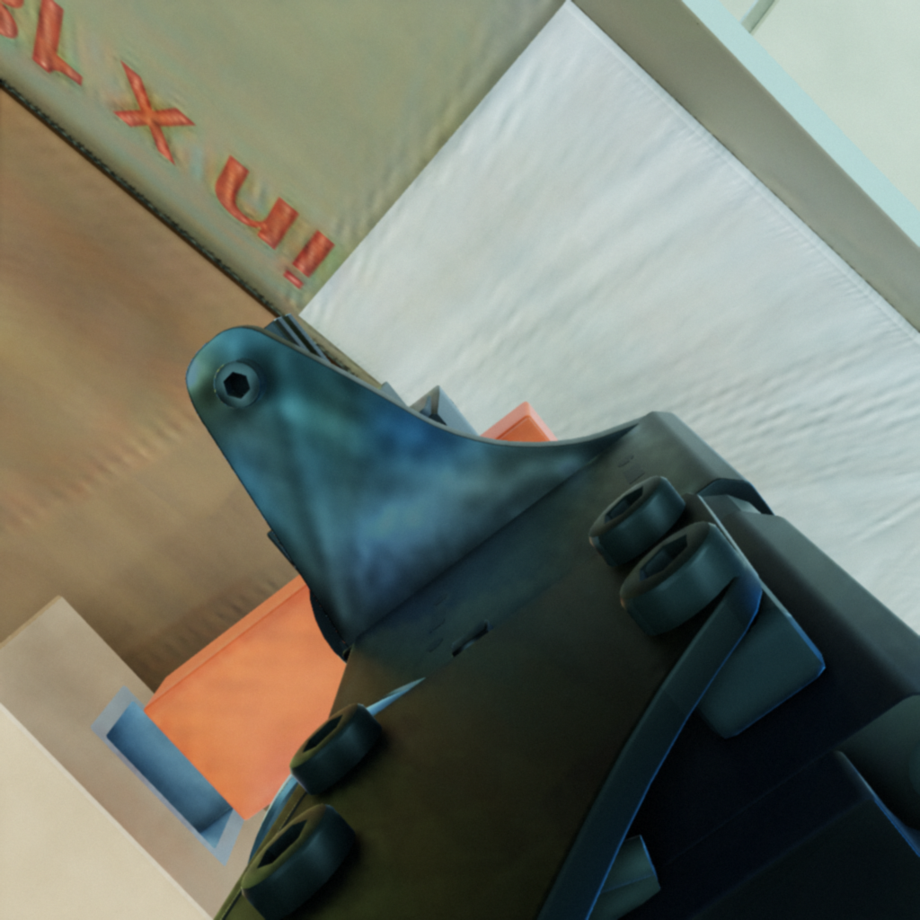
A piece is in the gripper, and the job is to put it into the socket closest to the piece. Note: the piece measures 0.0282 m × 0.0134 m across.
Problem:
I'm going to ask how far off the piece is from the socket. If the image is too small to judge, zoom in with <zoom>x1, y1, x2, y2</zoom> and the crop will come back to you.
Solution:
<zoom>0, 510, 410, 920</zoom>
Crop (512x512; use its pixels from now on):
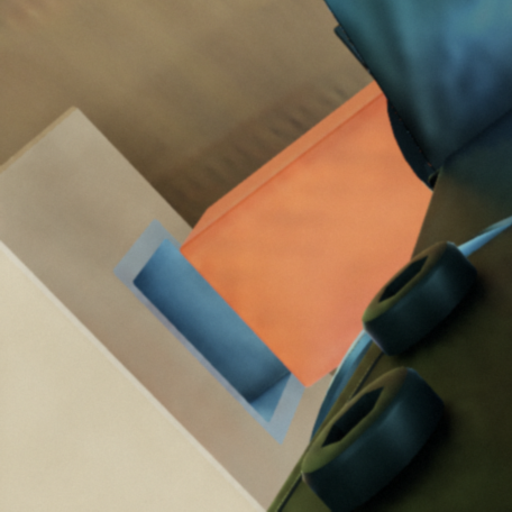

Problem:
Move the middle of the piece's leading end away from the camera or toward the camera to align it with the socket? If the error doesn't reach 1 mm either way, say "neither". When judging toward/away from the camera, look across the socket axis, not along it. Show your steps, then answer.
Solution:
Leading end at (254, 298), socket at (216, 328)
Gap along the axis ≈ 10.6 mm
Pushed straight in, it lands at (203, 338)
Its miss has a component of 16.4 px toward the camera
Scale that way ≈ 3.7 px/mm
Offset = 16.4 / 3.7 = 4.4 mm
So: away

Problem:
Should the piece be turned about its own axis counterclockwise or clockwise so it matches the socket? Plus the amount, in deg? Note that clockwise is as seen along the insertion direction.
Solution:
clockwise, 1°

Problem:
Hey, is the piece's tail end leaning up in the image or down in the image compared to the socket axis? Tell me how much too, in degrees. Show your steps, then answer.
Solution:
Leading end at (254, 298)
20 mm back along its center line: (355, 222)
If it were straight, that would be at (353, 219)
The difference has a component of 3.5 px down in the image
At about 6.83 px/mm, that's 3.5 / 6.83 = 0.5 mm
Its tail end leans asin(0.5 / 20) = 1° that way, so its leading end points up in the image
So: down, 1°

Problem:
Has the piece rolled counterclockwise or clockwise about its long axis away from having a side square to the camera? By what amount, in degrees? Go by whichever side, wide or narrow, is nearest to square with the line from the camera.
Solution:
counterclockwise, 14°

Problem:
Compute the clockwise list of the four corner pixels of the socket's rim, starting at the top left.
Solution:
(166, 237), (292, 370), (268, 424), (131, 282)

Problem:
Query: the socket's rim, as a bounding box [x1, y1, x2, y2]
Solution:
[131, 237, 292, 424]

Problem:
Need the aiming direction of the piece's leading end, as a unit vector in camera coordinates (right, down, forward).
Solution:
[-0.78, 0.60, 0.17]
